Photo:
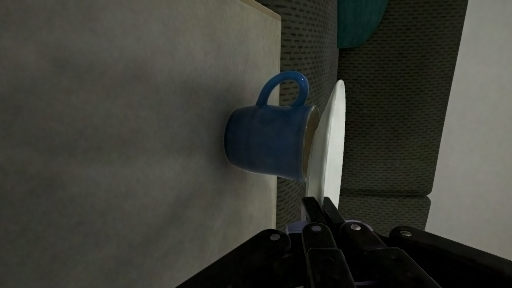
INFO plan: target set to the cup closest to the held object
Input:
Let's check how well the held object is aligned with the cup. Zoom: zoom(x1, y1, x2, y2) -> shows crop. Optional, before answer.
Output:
zoom(190, 48, 430, 288)
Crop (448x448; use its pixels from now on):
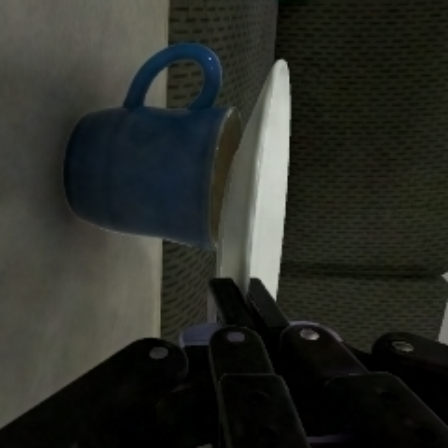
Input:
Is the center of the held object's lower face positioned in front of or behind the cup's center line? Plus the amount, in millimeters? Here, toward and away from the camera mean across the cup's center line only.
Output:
Can't tell exactly from this view: somewhere between 18.0 mm in front and 0.0 mm. A closer look or another angle would help.
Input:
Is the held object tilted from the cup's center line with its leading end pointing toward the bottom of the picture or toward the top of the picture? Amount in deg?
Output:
down, 1°
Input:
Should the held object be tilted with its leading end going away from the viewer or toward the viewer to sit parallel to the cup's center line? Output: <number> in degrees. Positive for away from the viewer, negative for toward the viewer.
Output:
1
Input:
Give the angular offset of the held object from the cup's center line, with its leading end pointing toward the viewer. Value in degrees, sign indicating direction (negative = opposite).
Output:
1
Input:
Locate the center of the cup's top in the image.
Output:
[228, 179]
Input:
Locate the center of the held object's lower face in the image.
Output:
[232, 231]
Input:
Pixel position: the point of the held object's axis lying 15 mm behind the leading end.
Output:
[269, 235]
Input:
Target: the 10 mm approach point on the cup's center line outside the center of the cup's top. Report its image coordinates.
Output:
[252, 181]
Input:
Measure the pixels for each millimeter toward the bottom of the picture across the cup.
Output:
2.3
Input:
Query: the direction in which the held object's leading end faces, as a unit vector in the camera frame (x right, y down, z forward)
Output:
[-0.93, -0.08, 0.35]
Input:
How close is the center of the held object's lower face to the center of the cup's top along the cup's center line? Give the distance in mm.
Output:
4.9 mm
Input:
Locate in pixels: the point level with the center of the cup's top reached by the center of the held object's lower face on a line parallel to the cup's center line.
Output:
[221, 229]
